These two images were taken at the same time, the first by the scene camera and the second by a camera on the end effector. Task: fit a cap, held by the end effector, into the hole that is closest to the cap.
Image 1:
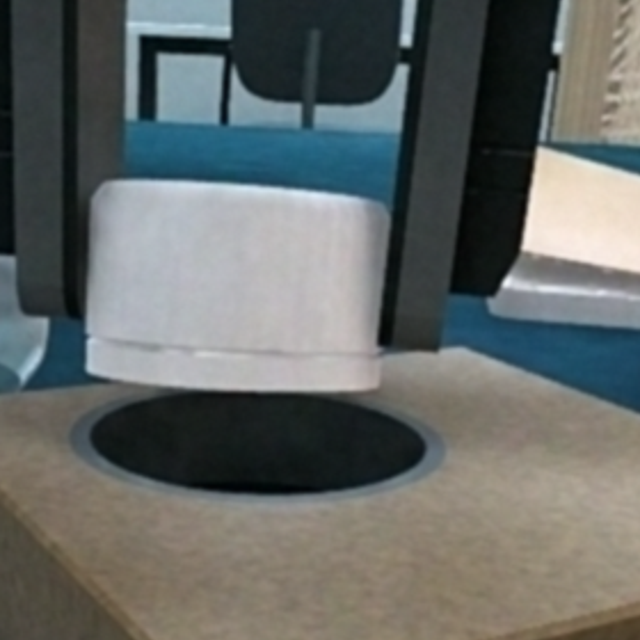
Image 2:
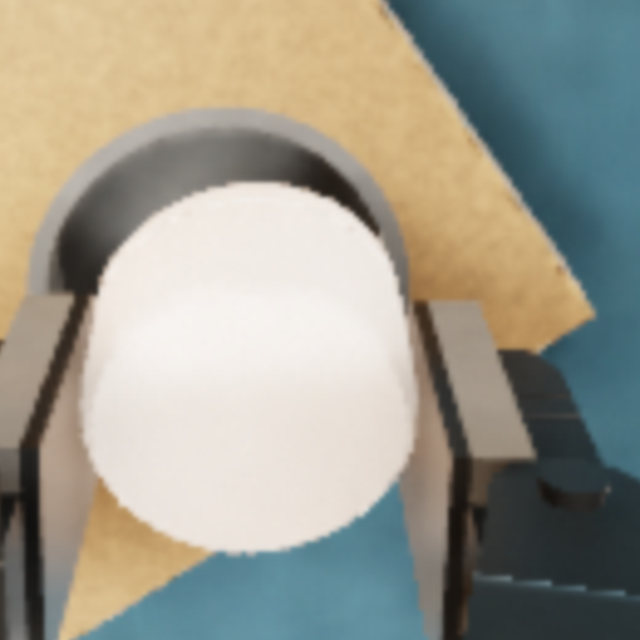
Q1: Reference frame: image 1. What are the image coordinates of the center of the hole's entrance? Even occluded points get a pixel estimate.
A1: [258, 436]
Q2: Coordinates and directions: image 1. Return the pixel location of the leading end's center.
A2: [231, 382]
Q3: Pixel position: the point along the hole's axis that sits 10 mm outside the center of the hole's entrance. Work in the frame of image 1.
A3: [262, 349]
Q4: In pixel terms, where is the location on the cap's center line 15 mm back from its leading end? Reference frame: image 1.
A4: [241, 244]
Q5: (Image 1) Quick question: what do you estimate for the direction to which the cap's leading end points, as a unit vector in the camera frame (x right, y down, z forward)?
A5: [-0.08, 0.98, 0.21]
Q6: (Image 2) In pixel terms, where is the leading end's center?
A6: [248, 313]
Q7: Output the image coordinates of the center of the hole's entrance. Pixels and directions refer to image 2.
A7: [217, 290]
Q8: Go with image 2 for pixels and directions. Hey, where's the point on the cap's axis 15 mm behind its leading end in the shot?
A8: [246, 396]
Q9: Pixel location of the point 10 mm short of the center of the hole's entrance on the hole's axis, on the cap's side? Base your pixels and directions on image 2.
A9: [216, 325]
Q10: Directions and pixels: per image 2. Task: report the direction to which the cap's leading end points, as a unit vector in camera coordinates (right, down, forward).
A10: [0.04, -0.47, 0.88]
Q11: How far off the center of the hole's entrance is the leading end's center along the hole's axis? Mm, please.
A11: 6 mm
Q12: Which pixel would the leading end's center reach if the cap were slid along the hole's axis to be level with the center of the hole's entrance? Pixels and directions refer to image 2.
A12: [247, 293]
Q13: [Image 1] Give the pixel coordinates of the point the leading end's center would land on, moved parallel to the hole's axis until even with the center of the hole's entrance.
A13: [229, 433]
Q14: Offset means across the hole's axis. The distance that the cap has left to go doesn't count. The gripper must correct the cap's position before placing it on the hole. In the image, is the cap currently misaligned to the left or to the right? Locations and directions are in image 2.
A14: To the right
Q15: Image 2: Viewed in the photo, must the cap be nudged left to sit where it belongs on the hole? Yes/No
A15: Yes
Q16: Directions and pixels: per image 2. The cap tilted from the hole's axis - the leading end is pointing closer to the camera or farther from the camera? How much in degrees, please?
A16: 10° closer
